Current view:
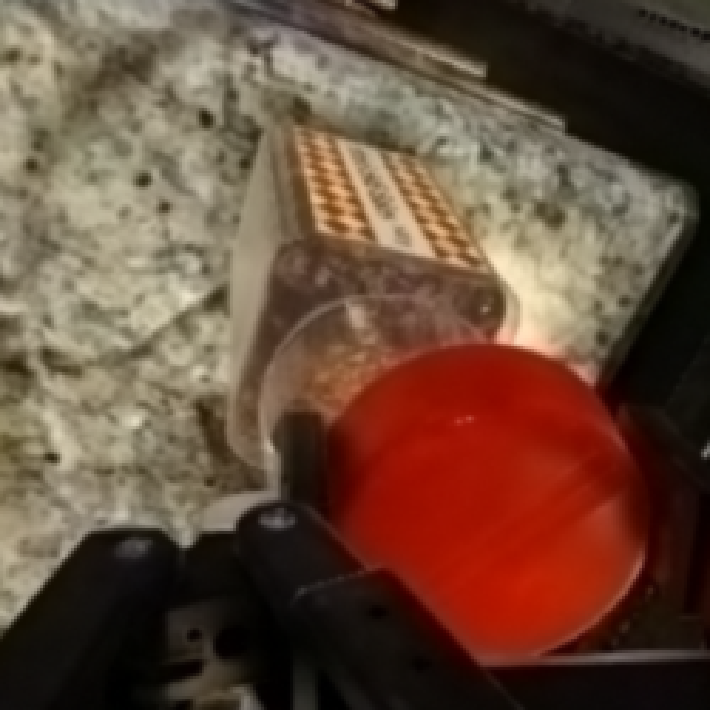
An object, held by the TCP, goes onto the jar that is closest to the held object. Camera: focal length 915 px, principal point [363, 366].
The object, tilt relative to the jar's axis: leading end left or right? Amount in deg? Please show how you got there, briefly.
Leading end at [467, 477]
20 mm back along its center line: [487, 545]
If it were straight, that would be at [494, 546]
The difference has a component of 6.2 px left
At about 5.93 px/mm, that's 6.2 / 5.93 = 1.0 mm
Its back end leans asin(1.0 / 20) = 3° that way, so its leading end points right
=> Right, 3°
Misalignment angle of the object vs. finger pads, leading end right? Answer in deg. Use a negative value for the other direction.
-1
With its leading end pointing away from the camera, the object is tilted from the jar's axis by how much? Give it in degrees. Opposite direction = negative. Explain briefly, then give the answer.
Leading end at [467, 477]
20 mm back along its center line: [487, 545]
If it were straight, that would be at [494, 546]
The difference has a component of 2.6 px toward the camera
At about 4.47 px/mm, that's 2.6 / 4.47 = 0.6 mm
Its back end leans asin(0.6 / 20) = 2° that way, so its leading end points away from the camera
=> +2
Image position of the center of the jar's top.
[396, 462]
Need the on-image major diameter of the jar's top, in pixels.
259 px
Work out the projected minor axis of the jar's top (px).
211 px
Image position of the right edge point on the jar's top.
[520, 419]
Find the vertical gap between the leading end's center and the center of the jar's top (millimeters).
8.2 mm
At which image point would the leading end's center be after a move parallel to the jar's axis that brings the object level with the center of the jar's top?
[457, 453]
